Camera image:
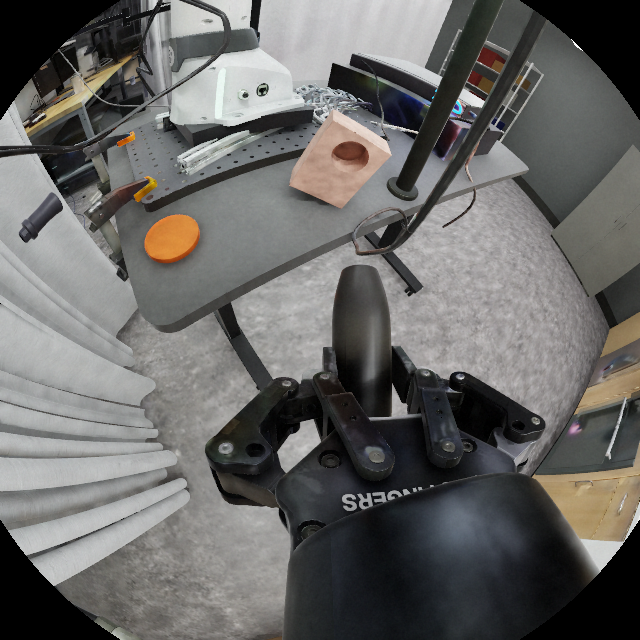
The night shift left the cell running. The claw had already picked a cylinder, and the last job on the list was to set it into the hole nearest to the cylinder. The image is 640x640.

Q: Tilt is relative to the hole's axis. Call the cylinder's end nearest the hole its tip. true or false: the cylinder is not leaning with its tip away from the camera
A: true
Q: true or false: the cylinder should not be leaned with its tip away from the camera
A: false
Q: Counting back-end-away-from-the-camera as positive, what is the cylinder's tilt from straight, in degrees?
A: 15 degrees
